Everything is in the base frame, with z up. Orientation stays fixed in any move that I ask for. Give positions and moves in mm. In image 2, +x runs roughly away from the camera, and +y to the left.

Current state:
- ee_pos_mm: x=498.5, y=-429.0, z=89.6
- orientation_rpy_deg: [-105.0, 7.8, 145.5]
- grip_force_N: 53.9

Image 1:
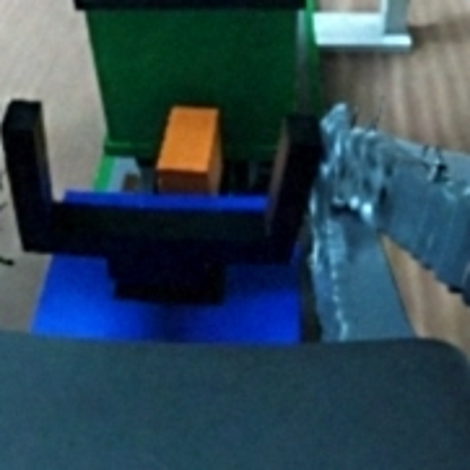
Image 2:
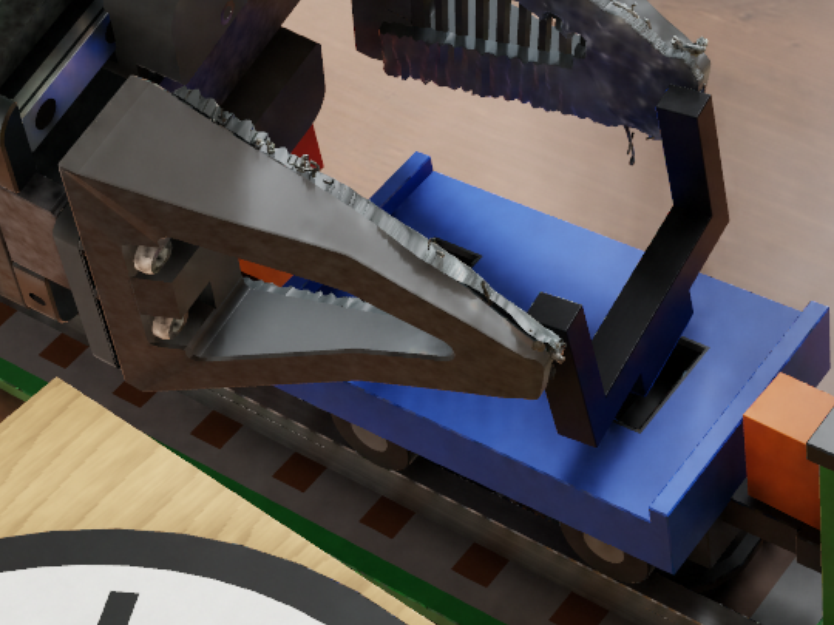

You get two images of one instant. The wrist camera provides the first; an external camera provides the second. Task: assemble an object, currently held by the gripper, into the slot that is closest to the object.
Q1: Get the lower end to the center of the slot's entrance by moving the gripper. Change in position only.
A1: x=-2.2, y=1.3, z=-3.9
